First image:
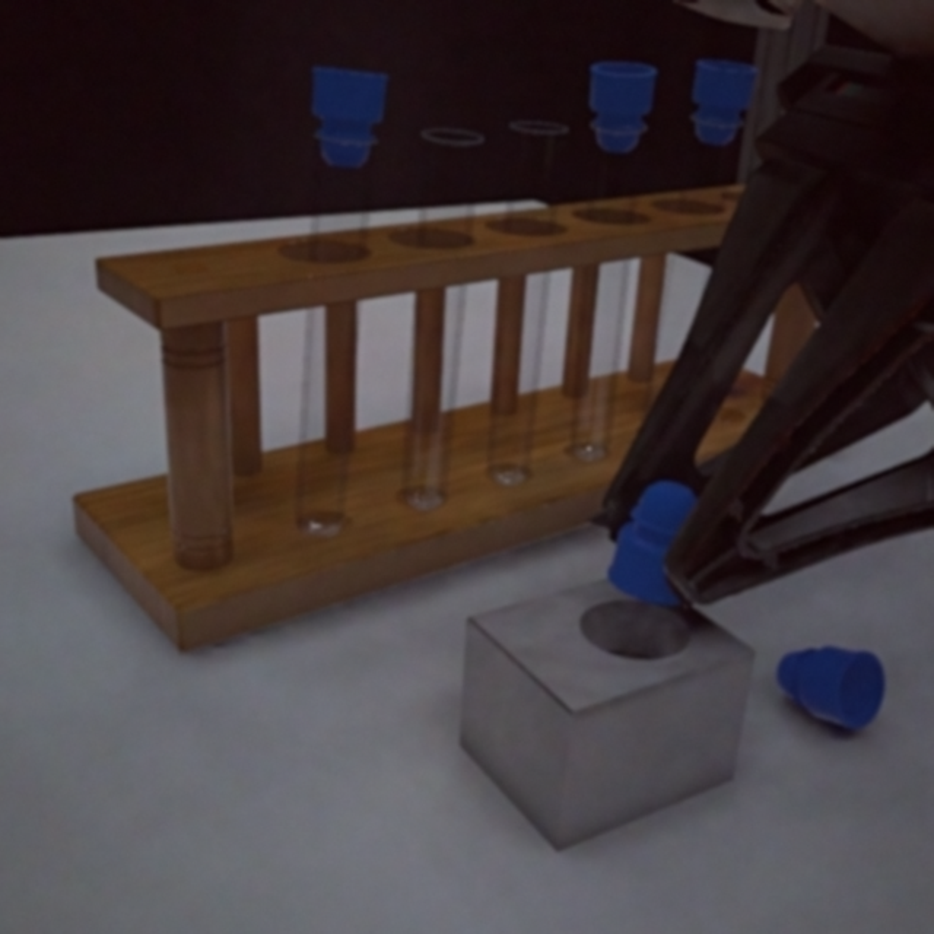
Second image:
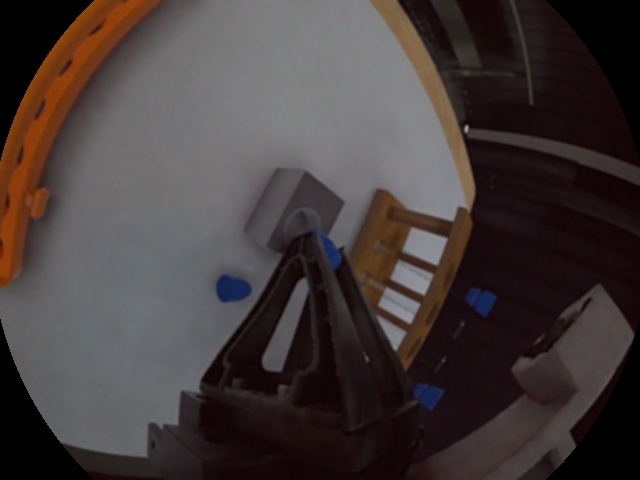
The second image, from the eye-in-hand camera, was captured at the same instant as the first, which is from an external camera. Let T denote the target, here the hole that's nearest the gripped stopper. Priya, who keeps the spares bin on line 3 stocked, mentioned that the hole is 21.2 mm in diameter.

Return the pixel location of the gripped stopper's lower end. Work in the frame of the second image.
(311, 243)

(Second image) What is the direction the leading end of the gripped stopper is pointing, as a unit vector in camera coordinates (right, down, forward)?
[-0.54, -0.40, 0.74]

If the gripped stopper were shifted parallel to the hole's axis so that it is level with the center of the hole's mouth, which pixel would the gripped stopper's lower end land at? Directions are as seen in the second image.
(302, 239)

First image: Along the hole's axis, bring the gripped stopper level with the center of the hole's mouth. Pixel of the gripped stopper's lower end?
(644, 616)

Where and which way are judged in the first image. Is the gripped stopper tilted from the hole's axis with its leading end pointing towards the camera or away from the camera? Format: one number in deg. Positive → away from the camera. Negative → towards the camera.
-5

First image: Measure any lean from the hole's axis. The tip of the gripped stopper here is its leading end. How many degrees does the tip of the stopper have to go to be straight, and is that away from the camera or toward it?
5°, away from the camera

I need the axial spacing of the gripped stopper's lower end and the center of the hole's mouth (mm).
7 mm

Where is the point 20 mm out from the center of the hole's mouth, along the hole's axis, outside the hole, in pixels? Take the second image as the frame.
(328, 241)

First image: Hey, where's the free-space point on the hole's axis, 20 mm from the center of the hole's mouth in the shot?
(646, 536)

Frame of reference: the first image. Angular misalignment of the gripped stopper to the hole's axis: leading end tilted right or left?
left

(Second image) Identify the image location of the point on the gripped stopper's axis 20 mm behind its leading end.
(334, 262)

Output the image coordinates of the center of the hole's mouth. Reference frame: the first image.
(634, 628)

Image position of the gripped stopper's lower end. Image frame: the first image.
(648, 583)

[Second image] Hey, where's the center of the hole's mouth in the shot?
(303, 230)

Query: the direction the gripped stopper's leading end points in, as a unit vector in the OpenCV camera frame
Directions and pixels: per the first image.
[-0.18, 0.92, 0.35]

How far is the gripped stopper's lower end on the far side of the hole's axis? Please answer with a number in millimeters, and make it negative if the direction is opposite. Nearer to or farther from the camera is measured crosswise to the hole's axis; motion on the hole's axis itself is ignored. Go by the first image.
5

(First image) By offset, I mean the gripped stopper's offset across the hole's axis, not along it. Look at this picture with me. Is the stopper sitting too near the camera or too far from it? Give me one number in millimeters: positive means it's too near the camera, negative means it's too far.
-5 mm
